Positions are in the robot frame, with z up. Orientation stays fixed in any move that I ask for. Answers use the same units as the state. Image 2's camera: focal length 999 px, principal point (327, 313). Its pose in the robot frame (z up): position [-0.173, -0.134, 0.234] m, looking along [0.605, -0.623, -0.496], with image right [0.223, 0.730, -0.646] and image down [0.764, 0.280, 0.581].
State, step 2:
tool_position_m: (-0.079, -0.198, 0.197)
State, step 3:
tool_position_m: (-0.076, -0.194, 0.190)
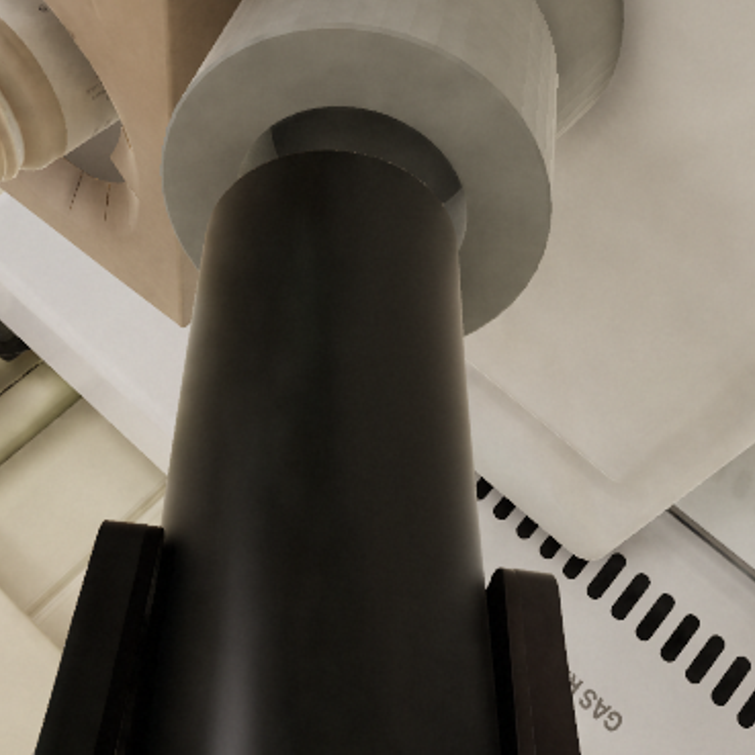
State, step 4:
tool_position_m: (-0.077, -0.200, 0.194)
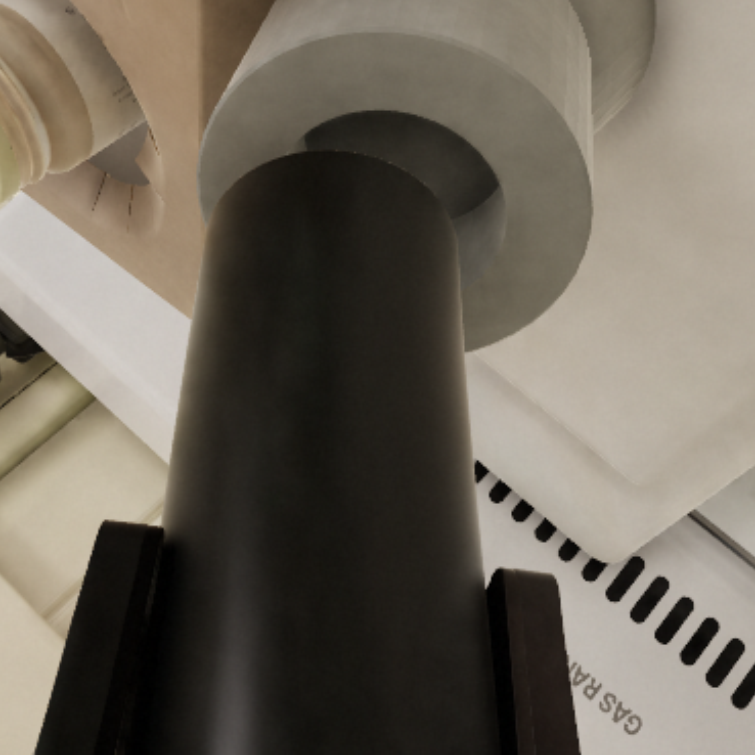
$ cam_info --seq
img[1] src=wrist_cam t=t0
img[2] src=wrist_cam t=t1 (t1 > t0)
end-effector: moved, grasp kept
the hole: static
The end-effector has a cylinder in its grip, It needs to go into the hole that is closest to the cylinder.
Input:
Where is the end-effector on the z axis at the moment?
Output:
0.194 m
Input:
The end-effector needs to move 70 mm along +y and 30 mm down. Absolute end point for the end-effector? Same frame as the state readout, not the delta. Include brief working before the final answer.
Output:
Now at (-0.077, -0.200, 0.194)
Move by (0.000, 0.070, -0.030)
x: -0.077 + 0.000 = -0.077
y: -0.200 + 0.070 = -0.130
z: 0.194 - 0.030 = 0.164
So: (-0.077, -0.130, 0.164)
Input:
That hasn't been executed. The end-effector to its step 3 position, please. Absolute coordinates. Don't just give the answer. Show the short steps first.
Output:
Now at (-0.077, -0.200, 0.194)
Move by (0.001, 0.006, -0.004)
x: -0.077 + 0.001 = -0.076
y: -0.200 + 0.006 = -0.194
z: 0.194 - 0.004 = 0.190
So: (-0.076, -0.194, 0.190)
